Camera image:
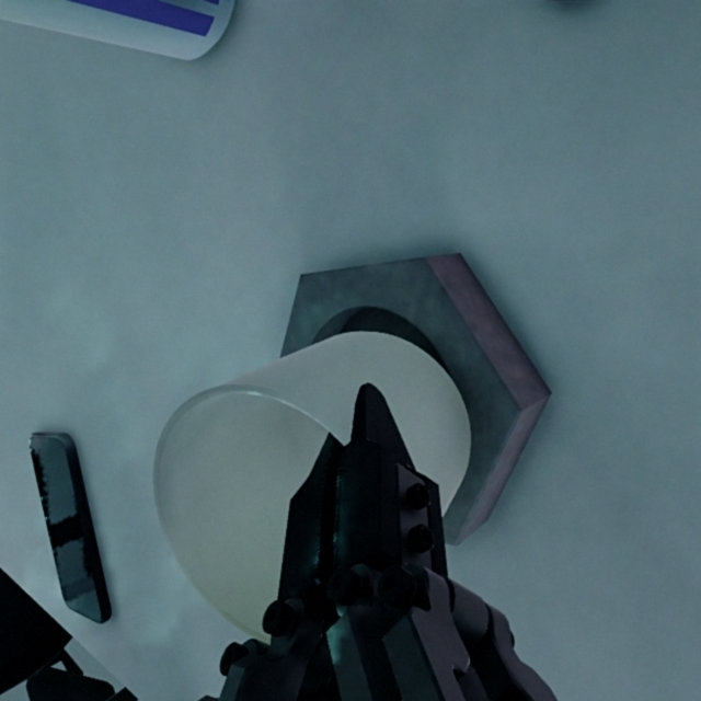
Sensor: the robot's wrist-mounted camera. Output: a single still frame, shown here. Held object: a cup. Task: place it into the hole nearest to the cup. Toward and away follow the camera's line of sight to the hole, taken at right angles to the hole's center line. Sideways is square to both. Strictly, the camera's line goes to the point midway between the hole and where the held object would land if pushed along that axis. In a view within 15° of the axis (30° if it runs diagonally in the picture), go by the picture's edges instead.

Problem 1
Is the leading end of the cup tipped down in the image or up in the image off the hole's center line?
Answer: Up
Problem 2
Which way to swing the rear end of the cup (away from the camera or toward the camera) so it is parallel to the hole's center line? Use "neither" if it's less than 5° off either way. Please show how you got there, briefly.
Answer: Leading end at (376, 424)
50 mm back along its center line: (312, 482)
If it were straight, that would be at (281, 467)
The difference has a component of 18.9 px toward the camera
At about 2.01 px/mm, that's 18.9 / 2.01 = 9.4 mm
Its rear end leans asin(9.4 / 50) = 11° that way, so its leading end points away from the camera
=> Away
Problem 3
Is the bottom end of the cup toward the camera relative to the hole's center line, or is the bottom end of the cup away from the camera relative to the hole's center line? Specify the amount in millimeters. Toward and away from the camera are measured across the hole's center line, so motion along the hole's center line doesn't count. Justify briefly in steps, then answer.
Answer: Leading end at (376, 424), hole at (373, 402)
Gap along the axis ≈ 9.7 mm
Pushed straight in, it lands at (391, 418)
Its miss has a component of 10.9 px toward the camera
Scale that way ≈ 1.87 px/mm
Offset = 10.9 / 1.87 = 5.8 mm
=> 5.8 mm toward
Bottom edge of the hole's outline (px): (411, 494)
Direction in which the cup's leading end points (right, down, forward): [0.44, -0.25, 0.86]
